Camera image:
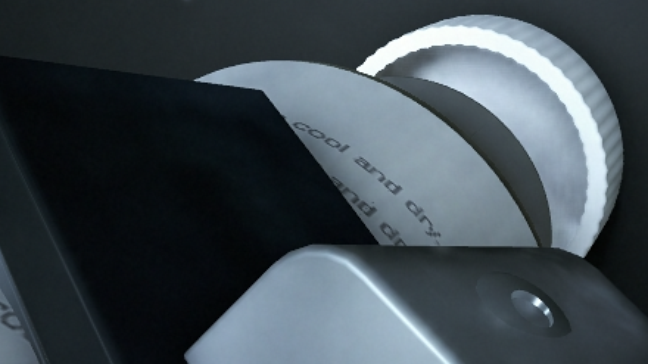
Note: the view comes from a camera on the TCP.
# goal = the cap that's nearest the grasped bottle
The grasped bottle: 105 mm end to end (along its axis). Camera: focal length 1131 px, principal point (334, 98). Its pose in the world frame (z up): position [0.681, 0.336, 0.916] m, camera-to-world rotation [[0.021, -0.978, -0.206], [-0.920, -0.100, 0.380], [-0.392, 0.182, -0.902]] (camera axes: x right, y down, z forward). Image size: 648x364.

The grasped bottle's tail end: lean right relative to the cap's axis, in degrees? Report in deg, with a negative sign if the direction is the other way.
-2
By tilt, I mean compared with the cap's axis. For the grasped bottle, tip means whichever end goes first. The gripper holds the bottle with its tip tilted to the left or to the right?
The tip is tilted to the right.
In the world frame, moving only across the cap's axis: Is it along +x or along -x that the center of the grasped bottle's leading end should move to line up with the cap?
+x
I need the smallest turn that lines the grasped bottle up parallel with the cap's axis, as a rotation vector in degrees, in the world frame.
[2, 4, 0]
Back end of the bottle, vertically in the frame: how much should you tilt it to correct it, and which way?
4°, up
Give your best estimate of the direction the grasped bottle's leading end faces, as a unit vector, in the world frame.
[0.07, -0.03, -1.00]
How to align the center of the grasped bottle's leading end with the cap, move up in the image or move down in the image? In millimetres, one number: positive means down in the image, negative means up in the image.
-0.7
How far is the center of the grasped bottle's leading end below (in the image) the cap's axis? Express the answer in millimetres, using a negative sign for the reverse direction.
0.7
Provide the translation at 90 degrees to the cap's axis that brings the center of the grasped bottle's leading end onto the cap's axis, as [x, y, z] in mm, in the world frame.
[0.7, 0.0, 0.0]
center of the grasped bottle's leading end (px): (407, 218)
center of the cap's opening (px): (458, 171)
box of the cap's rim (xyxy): [339, 44, 588, 295]
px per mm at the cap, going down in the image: 7.2
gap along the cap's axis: 20.4 mm
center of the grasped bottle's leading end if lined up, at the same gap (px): (407, 213)
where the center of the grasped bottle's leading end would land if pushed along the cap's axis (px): (458, 176)
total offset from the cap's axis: 0.7 mm
